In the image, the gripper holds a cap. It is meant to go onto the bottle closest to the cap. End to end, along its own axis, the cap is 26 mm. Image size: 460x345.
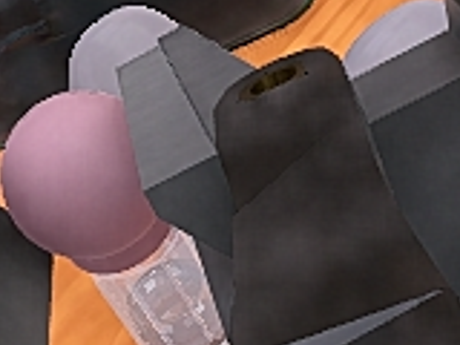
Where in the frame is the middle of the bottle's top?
(134, 239)

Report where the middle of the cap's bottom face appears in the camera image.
(119, 225)

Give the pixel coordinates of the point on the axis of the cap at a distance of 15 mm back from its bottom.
(78, 166)

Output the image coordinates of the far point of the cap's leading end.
(97, 191)

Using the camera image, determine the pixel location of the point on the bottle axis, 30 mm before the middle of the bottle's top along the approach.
(44, 98)

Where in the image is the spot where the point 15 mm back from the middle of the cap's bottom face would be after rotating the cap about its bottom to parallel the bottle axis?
(75, 157)

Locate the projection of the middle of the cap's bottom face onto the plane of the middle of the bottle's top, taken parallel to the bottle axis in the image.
(130, 242)

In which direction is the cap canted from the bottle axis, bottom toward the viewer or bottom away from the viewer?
Away

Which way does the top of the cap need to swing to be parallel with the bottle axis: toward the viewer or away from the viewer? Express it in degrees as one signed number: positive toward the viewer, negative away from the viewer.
-10
